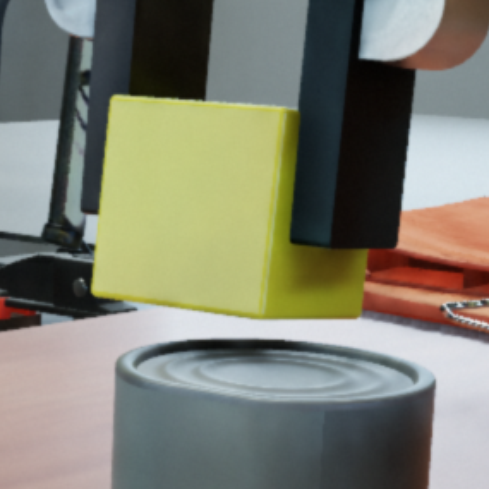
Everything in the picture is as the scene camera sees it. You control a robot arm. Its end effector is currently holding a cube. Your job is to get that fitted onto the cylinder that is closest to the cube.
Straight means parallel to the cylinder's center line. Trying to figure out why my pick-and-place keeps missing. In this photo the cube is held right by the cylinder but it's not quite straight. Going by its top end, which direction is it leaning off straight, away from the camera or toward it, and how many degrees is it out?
Away from the camera, 6°
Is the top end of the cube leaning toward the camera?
No
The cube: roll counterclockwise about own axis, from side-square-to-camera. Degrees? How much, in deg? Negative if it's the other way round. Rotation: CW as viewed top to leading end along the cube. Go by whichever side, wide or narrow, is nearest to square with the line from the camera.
-30
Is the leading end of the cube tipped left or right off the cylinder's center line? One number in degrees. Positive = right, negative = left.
-3
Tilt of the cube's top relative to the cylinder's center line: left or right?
Right
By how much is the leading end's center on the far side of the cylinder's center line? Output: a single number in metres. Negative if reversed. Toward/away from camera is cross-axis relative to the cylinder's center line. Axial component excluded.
+0.0205
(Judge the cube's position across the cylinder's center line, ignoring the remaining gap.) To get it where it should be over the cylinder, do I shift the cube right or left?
right
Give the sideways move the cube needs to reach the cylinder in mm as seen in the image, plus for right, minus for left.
+7.0 mm
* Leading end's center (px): (228, 308)
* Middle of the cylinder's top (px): (274, 373)
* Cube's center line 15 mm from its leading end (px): (238, 205)
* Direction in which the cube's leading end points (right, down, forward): [-0.10, 0.99, 0.07]
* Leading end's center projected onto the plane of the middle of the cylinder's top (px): (226, 343)
